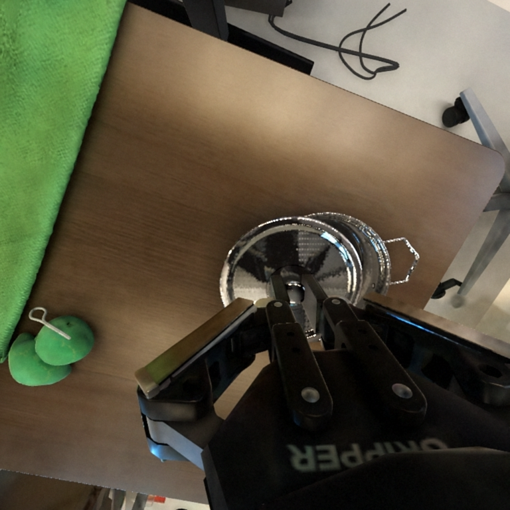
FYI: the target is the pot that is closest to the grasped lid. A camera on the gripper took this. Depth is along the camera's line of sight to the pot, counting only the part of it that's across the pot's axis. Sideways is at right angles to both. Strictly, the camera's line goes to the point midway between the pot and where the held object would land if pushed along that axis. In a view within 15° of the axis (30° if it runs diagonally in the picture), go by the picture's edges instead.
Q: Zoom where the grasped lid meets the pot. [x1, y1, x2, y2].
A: [90, 120, 400, 430]
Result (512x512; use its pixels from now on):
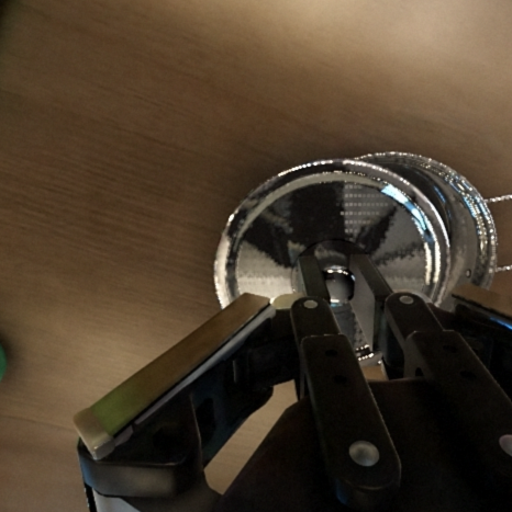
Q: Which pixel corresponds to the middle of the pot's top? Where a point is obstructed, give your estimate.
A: (381, 268)
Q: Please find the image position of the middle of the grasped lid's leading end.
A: (331, 273)
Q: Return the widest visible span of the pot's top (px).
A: 237 px
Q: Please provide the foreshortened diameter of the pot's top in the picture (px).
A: 209 px
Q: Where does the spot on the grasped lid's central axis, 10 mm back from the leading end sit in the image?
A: (334, 284)
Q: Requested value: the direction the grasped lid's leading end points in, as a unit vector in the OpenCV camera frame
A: [-0.01, -0.33, 0.94]
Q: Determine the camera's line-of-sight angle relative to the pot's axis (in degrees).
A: 29°
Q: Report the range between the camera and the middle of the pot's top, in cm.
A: 18.2 cm
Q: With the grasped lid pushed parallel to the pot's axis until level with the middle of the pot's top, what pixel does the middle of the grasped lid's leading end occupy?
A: (330, 271)
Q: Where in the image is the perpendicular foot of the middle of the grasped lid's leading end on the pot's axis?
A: (382, 270)
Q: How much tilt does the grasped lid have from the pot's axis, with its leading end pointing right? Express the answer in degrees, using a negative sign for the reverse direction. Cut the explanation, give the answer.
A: 1
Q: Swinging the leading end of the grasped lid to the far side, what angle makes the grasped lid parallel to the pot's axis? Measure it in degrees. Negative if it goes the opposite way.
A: 1
